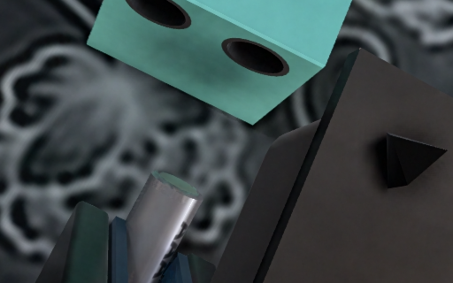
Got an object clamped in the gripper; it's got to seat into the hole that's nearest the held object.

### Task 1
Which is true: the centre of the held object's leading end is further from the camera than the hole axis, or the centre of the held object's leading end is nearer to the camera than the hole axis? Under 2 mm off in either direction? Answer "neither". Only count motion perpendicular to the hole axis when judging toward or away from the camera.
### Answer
Nearer
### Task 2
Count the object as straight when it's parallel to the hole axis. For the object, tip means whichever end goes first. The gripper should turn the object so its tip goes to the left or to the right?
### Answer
So the tip goes to the left.
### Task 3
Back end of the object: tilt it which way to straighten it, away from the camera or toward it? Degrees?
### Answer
Toward the camera, 24.5°
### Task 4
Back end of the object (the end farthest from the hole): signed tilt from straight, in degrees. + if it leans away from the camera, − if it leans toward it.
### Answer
24.5°
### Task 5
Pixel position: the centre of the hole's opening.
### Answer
(255, 57)
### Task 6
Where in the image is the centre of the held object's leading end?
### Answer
(179, 182)
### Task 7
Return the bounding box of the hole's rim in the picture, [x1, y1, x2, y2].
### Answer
[227, 41, 283, 73]
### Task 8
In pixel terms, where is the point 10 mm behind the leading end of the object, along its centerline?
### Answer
(152, 231)
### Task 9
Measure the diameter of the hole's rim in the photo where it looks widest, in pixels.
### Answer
61 px
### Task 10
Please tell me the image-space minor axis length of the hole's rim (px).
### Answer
23 px
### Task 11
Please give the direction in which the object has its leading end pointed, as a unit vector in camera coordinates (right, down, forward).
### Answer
[0.47, -0.87, -0.13]
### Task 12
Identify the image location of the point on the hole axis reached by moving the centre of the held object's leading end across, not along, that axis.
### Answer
(196, 193)
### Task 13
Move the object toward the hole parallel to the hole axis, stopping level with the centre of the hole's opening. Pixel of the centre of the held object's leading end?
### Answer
(239, 44)
